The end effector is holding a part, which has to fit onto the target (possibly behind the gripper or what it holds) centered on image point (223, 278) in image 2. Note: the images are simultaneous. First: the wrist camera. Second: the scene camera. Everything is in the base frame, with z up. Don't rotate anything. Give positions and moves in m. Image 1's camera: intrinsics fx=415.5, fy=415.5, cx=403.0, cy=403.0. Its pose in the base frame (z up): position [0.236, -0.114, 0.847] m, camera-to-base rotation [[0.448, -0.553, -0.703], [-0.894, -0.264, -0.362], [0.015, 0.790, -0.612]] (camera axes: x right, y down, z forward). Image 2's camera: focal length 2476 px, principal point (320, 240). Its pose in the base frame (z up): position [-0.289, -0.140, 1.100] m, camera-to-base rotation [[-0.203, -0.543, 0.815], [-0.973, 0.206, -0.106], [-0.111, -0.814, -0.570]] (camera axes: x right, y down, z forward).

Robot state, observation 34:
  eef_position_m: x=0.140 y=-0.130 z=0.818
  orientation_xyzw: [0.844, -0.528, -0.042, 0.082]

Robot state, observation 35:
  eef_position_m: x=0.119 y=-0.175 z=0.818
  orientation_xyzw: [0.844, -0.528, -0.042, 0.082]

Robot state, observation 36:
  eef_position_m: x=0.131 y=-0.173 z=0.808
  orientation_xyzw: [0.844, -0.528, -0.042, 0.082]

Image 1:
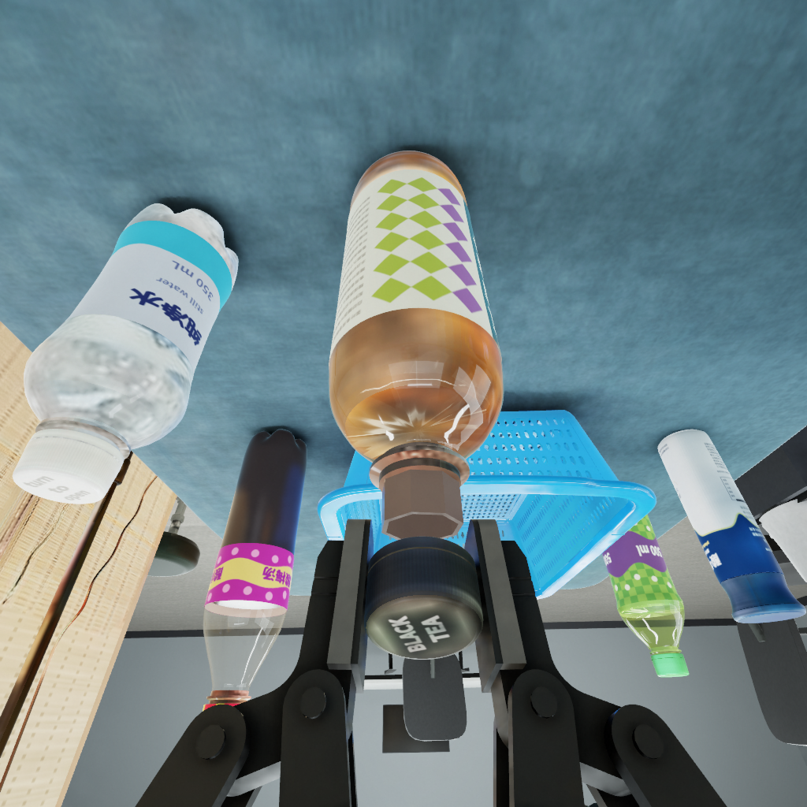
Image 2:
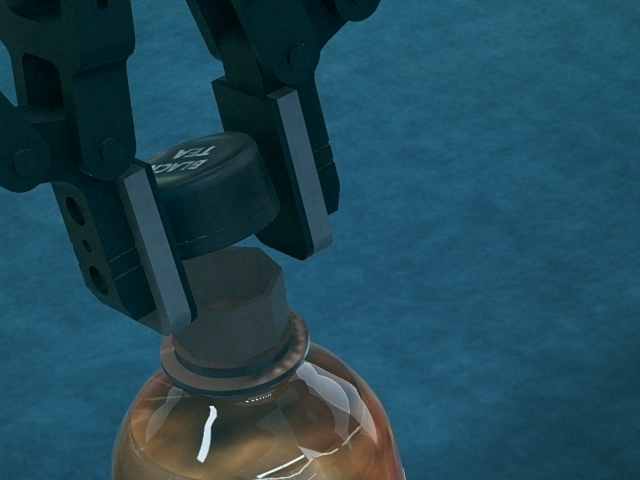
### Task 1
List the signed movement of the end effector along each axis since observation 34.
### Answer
x=-0.009 y=-0.043 z=-0.010
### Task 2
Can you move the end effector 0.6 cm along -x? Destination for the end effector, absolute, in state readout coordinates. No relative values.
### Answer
x=0.125 y=-0.173 z=0.808
